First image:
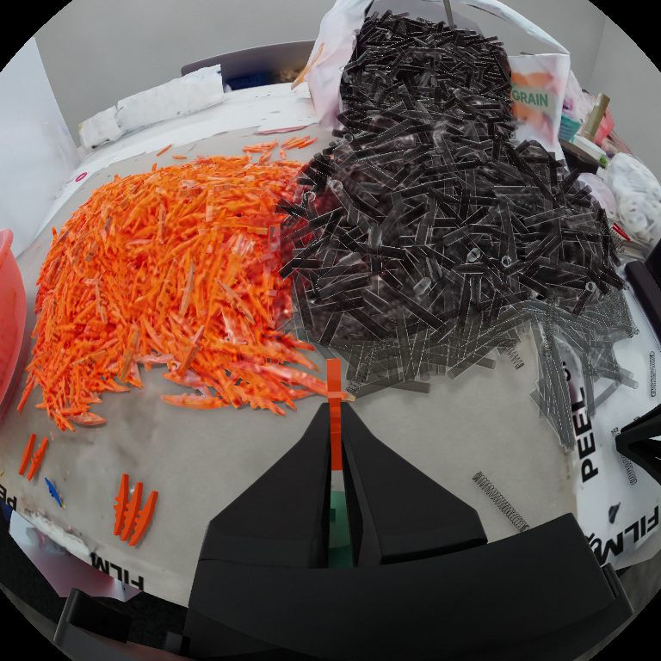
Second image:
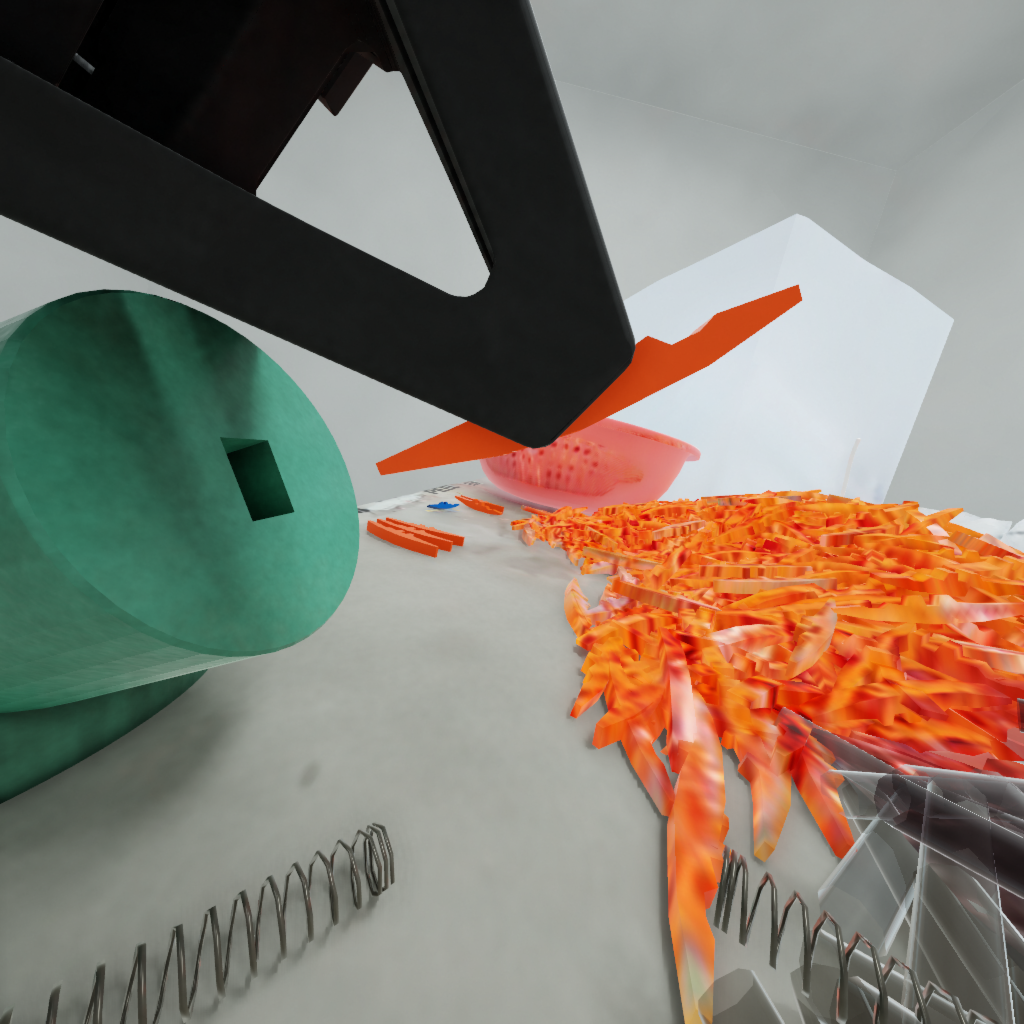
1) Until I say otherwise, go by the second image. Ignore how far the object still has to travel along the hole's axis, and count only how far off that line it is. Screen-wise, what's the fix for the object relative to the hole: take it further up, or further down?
Take it further up on the screen.
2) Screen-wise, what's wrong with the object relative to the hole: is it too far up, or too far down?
It's too far down on the screen.
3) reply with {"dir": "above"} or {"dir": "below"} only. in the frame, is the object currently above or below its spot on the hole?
{"dir": "below"}
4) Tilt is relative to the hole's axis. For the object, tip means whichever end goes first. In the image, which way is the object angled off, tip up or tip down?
Tip down
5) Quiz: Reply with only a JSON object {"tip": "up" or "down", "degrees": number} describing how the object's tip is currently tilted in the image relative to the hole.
{"tip": "down", "degrees": 6}
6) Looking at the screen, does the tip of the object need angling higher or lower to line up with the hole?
Higher
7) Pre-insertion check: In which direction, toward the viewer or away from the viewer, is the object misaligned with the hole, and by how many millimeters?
Toward the viewer, 5.8 mm
